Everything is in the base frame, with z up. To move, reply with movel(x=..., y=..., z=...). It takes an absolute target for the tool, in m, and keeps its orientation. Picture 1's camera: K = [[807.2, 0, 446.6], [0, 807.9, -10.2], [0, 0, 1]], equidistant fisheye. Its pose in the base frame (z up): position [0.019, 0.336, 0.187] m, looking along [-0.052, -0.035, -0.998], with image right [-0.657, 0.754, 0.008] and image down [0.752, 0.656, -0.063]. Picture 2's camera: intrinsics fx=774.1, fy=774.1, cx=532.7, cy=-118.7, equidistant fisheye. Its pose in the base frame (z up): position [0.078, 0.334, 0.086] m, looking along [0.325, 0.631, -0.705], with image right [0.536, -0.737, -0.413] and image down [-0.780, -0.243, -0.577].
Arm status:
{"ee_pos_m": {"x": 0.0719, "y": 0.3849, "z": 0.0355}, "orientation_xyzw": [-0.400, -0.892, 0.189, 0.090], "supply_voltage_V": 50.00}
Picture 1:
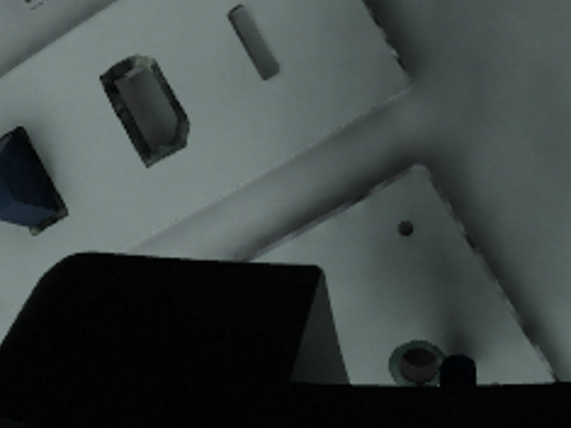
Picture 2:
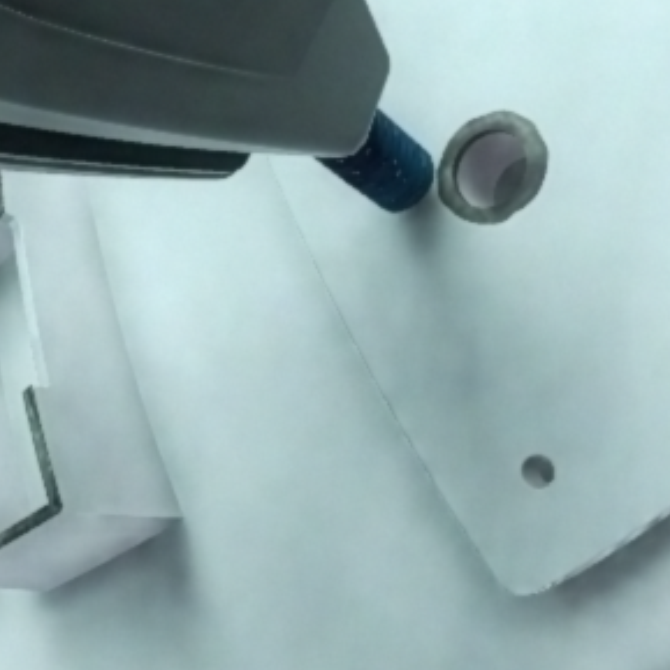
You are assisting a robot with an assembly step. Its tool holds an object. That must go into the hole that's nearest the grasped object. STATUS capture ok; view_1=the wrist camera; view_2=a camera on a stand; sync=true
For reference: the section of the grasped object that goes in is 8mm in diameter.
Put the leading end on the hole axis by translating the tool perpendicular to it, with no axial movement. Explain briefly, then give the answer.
Now at {"x": 0.0719, "y": 0.3849, "z": 0.0355}
Move by {"x": 0.0062, "y": -0.0060, "z": 0.0000}
x: 0.0719 + 0.0062 = 0.0781
y: 0.3849 - 0.0060 = 0.3789
z: 0.0355 + 0.0000 = 0.0355
Answer: movel(x=0.0781, y=0.3789, z=0.0355)
